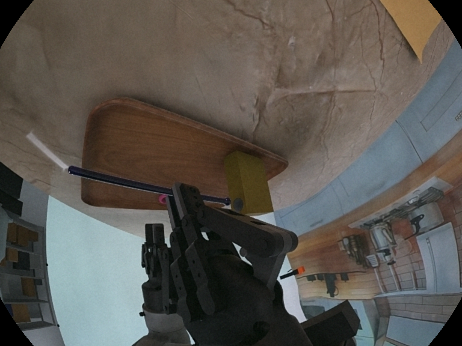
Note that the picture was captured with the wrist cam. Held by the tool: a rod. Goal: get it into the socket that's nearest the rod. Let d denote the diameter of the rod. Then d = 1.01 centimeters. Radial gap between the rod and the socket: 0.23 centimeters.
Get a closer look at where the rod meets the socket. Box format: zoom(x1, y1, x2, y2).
zoom(180, 160, 280, 260)
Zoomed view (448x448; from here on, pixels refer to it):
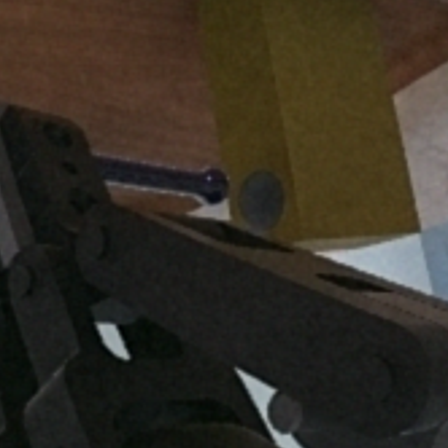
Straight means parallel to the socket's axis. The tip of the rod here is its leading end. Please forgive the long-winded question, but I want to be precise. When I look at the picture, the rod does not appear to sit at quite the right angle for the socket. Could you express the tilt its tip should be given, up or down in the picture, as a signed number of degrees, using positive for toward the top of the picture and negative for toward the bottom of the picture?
+5°
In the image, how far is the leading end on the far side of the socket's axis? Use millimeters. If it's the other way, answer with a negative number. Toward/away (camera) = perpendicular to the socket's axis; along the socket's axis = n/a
3.4
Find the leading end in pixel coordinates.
(222, 187)
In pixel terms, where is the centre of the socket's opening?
(261, 200)
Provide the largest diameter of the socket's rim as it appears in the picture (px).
56
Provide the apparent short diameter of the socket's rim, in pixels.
43
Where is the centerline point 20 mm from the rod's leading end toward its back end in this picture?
(164, 179)
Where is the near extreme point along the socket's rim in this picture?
(283, 201)
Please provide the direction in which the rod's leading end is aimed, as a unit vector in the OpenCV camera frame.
[0.67, 0.22, 0.71]
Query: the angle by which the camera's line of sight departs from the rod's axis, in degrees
44
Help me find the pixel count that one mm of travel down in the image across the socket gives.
3.8
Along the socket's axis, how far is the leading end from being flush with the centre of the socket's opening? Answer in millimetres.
11.0 mm
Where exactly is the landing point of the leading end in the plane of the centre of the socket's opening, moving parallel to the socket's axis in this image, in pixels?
(251, 188)
